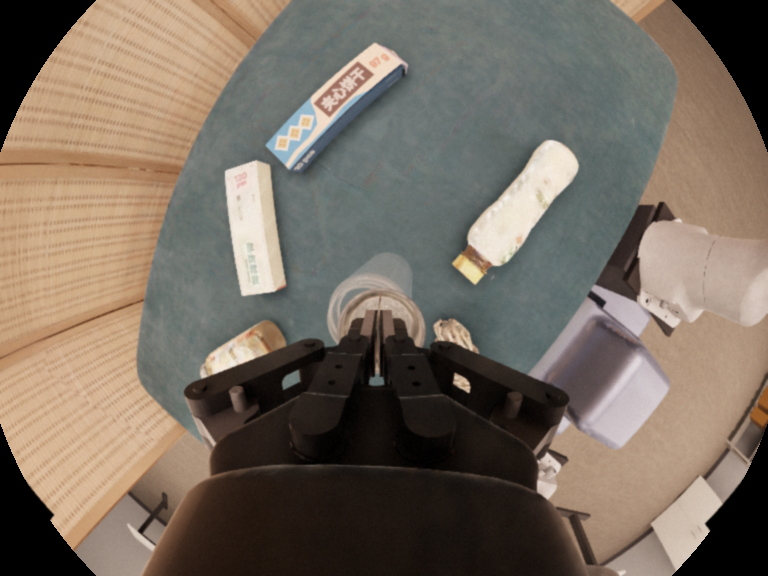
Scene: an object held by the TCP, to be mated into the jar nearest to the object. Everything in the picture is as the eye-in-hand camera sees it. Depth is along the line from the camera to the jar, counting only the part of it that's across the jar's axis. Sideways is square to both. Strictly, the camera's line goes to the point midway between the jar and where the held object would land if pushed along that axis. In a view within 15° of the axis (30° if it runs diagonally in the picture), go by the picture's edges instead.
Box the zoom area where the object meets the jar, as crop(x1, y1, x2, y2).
crop(290, 200, 520, 430)
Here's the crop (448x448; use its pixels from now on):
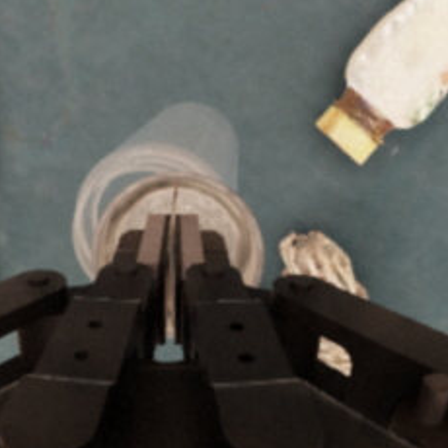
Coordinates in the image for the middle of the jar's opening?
(145, 240)
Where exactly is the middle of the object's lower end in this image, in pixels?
(177, 248)
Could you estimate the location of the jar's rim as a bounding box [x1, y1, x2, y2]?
[77, 172, 216, 303]
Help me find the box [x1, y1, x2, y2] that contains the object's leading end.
[112, 182, 243, 310]
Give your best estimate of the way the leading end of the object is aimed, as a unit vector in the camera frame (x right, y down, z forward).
[-0.01, -0.07, 1.00]
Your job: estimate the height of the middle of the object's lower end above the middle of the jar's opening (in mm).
27.0 mm
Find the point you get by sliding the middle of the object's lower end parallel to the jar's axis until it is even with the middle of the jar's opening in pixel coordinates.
(186, 222)
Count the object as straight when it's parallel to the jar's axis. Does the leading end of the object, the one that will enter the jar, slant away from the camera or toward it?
away
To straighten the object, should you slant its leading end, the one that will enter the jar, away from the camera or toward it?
toward
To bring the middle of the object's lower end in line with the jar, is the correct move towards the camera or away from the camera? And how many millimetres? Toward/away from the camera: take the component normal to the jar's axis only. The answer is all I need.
Away, 12.9 mm
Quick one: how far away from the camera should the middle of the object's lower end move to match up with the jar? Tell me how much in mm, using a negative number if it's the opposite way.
12.9
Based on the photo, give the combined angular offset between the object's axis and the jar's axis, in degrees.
11°
